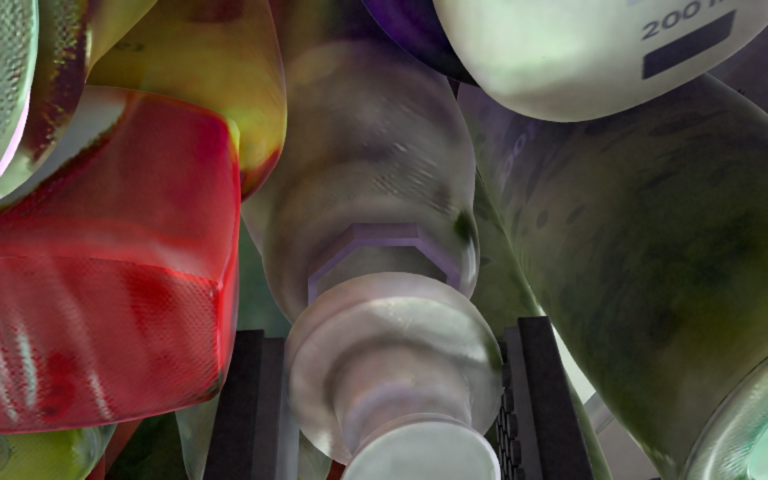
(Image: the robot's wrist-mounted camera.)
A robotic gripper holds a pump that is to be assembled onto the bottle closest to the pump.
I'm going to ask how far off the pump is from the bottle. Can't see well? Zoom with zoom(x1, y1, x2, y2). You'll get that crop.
zoom(210, 110, 580, 480)
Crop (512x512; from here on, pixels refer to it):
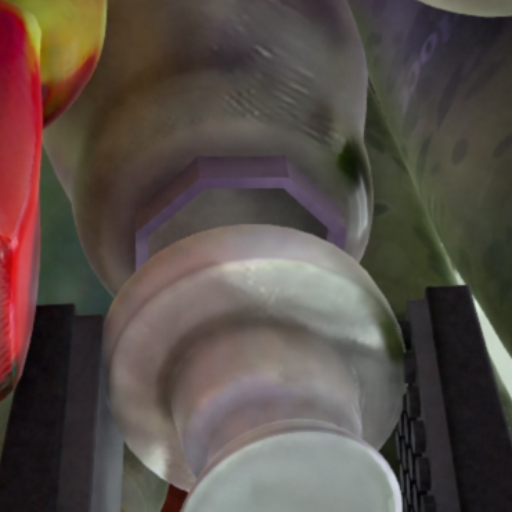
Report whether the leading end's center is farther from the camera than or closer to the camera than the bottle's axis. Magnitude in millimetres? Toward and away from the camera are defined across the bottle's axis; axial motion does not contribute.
closer, 1.6 mm
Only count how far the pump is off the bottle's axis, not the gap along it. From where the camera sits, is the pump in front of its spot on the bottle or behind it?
in front
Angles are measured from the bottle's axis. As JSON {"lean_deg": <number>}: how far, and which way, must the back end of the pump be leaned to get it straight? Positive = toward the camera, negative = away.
{"lean_deg": -2}
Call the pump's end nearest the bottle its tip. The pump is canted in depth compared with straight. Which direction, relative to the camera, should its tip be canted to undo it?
Toward the camera
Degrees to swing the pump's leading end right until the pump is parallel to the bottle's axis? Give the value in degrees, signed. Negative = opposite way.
0
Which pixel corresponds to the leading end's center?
(247,346)
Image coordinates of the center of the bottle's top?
(241,267)
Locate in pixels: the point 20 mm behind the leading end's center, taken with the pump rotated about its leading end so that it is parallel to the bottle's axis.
(265,480)
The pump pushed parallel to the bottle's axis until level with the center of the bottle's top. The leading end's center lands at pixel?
(235,257)
